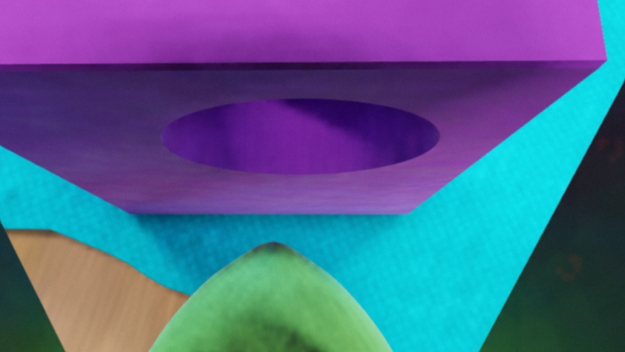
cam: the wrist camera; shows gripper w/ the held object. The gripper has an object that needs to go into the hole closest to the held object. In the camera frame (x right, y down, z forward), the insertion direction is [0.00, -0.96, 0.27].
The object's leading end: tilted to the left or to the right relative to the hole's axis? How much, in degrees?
0 deg

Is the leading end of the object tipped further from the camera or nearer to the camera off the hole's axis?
Nearer

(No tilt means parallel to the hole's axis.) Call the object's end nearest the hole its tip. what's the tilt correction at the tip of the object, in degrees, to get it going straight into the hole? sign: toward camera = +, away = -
-11°

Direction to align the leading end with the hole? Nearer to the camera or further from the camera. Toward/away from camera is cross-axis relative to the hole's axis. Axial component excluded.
Further

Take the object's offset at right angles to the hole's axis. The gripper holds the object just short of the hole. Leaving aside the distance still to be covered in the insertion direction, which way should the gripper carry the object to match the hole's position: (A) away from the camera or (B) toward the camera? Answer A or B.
A

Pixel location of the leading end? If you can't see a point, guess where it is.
(273, 241)

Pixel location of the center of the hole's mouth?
(299, 145)

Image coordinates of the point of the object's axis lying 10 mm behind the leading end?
(272, 314)

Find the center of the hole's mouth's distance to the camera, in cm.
8.6 cm

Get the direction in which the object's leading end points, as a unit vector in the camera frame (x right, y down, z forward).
[0.01, -1.00, 0.08]

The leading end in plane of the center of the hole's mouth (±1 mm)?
No

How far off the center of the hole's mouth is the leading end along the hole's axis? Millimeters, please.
15.0 mm

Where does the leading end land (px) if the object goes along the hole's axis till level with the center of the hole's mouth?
(273, 137)

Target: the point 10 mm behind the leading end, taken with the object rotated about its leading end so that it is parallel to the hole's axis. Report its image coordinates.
(272, 316)

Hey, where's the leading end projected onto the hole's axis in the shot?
(299, 244)
